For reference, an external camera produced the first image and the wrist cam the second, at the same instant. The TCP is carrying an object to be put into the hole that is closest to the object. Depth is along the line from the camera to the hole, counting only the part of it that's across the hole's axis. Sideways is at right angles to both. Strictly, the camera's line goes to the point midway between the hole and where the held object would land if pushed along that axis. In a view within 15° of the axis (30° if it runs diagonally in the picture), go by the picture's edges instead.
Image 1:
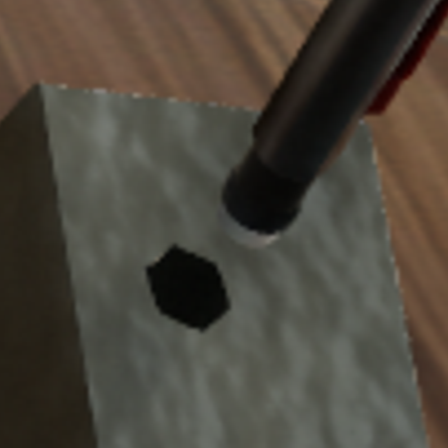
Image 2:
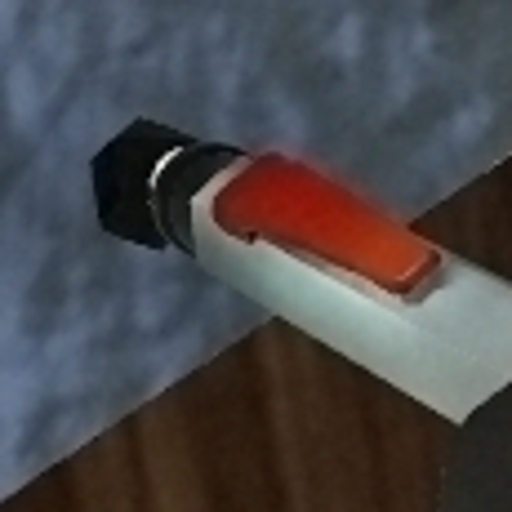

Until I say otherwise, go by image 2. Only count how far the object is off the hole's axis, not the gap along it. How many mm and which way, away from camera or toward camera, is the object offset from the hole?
2 mm toward the camera.
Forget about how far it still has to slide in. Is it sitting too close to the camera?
Yes
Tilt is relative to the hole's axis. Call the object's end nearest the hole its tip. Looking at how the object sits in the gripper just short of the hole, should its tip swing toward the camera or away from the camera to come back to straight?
Its tip should swing 5° toward the camera.
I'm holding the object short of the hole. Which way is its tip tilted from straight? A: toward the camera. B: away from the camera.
B
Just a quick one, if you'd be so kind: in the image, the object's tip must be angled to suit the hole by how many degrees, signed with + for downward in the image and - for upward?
+9°
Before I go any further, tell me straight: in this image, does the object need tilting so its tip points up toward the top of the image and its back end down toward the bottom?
No
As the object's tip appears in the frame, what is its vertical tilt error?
Tip tilted up
